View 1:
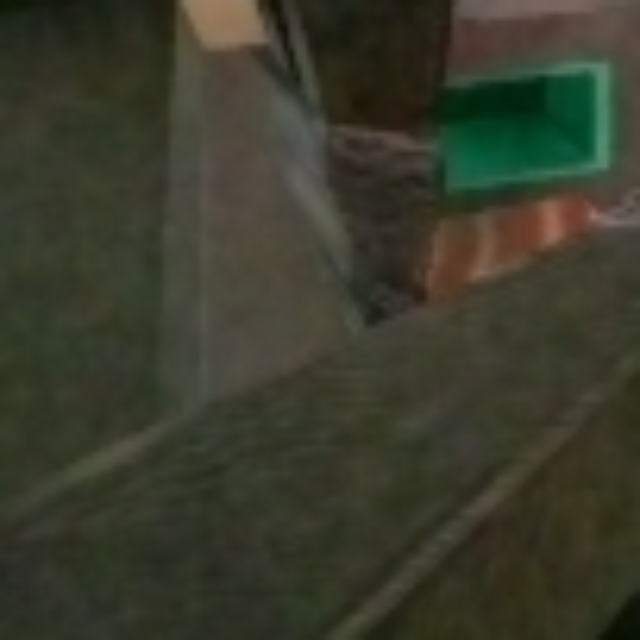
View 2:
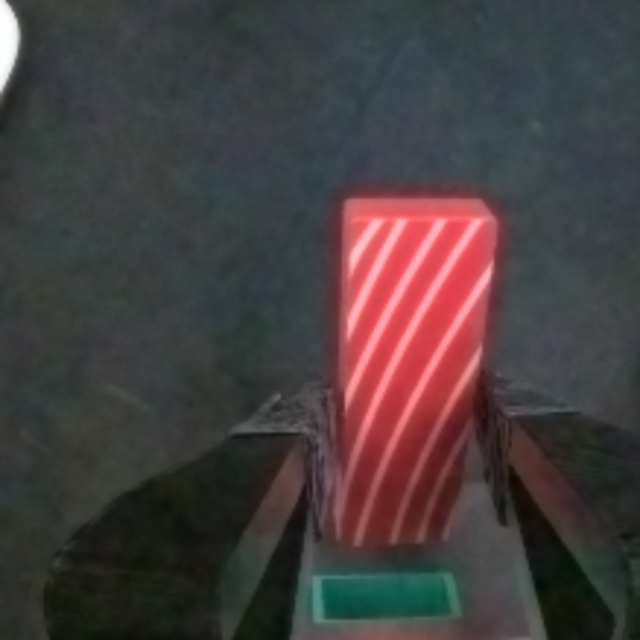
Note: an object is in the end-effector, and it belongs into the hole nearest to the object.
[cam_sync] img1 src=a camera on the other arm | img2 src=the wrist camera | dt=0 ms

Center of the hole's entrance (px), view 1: x=483, y=130
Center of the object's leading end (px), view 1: x=476, y=253
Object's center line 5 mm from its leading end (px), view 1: x=484, y=263
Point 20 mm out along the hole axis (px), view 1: x=515, y=170
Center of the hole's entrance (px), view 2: x=385, y=597
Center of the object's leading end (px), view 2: x=392, y=528
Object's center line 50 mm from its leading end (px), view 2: x=410, y=335
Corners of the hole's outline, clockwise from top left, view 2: x=321, y=578, x=443, y=574, x=452, y=614, x=323, y=619
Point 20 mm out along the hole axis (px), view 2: x=391, y=530
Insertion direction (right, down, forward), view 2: [-0.04, 0.91, 0.41]
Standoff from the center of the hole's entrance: 8.7 mm
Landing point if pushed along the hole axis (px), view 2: x=390, y=556
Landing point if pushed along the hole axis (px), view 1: x=463, y=234
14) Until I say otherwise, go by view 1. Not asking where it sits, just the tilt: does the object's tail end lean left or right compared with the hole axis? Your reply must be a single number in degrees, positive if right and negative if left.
0
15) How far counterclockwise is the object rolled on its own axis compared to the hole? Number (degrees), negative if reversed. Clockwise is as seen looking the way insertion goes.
2
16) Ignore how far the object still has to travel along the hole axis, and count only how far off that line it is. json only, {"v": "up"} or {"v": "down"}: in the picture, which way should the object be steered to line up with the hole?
{"v": "up"}
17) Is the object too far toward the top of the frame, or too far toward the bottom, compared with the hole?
Too far toward the bottom
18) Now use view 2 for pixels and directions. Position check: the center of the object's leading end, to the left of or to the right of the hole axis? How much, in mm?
Right, 0.2 mm
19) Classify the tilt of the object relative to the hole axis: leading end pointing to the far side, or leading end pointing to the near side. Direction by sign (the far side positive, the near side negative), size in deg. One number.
3
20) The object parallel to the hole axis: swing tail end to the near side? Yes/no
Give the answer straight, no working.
No
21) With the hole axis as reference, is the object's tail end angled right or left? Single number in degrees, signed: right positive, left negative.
0
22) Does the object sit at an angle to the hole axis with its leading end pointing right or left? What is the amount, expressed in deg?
0 deg
